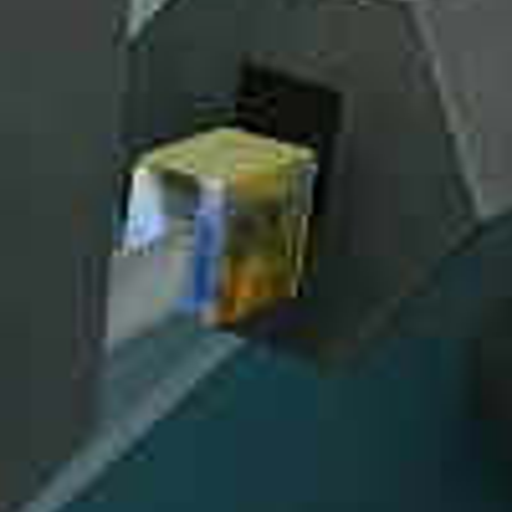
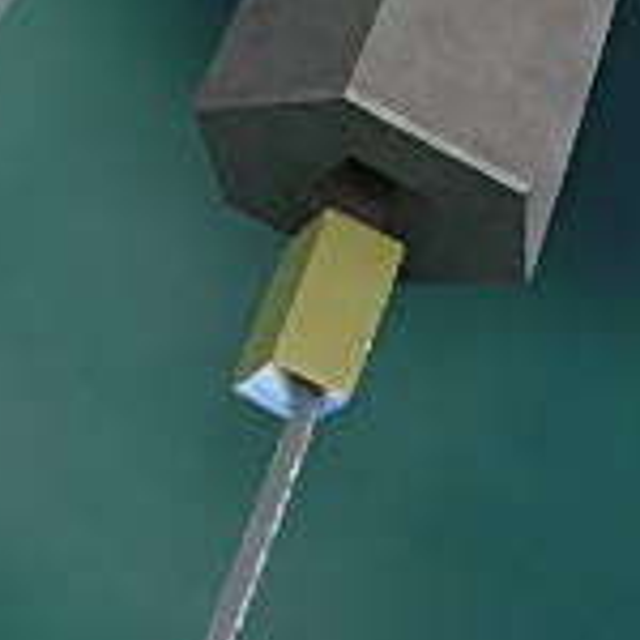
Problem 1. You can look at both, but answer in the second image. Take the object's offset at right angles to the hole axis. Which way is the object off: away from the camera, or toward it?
away
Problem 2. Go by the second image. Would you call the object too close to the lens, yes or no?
No
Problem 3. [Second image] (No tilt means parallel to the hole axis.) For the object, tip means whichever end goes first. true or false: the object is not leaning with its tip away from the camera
false
